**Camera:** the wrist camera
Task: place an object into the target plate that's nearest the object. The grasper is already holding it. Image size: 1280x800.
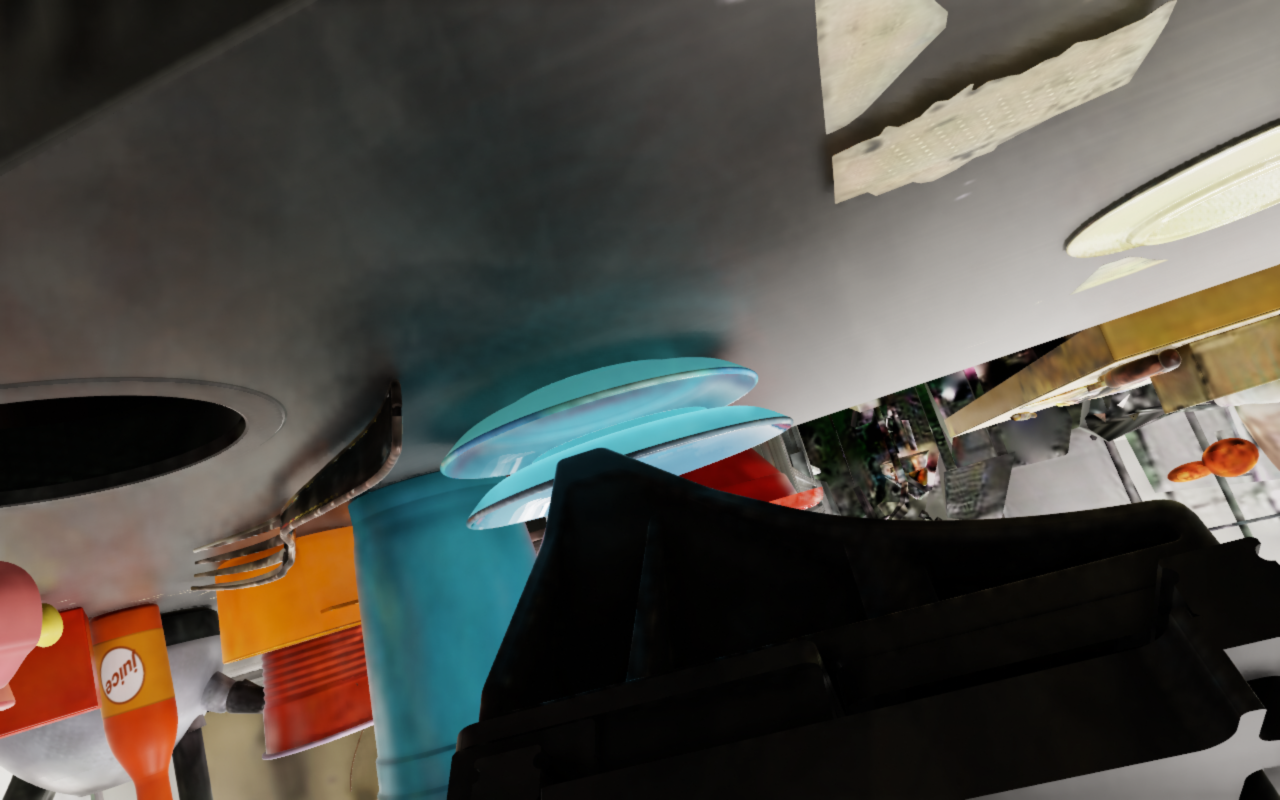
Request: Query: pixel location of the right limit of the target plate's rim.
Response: [750, 385]

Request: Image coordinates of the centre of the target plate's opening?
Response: [603, 429]

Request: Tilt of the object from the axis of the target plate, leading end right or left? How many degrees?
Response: 1° left

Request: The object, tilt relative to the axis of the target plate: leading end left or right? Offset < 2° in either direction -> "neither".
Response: neither

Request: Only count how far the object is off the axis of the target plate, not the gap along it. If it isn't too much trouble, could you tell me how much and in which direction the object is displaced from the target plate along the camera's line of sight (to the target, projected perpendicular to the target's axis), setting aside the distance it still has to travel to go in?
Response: 4.8 mm toward the camera

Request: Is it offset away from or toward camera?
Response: Toward

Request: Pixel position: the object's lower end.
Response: [620, 437]

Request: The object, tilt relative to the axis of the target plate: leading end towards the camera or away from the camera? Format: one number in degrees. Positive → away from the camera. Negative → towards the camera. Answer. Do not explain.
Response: 0

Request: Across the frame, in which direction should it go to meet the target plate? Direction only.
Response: left

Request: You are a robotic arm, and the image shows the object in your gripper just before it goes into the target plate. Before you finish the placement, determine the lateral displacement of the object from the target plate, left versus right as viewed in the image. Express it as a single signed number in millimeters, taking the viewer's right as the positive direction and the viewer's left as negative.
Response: +4.3 mm

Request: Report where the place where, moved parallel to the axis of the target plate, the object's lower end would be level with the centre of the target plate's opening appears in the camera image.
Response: [616, 423]

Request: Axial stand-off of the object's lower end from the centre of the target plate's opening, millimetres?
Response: 4.5 mm

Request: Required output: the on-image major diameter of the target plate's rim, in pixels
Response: 314

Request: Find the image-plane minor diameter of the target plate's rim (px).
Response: 51
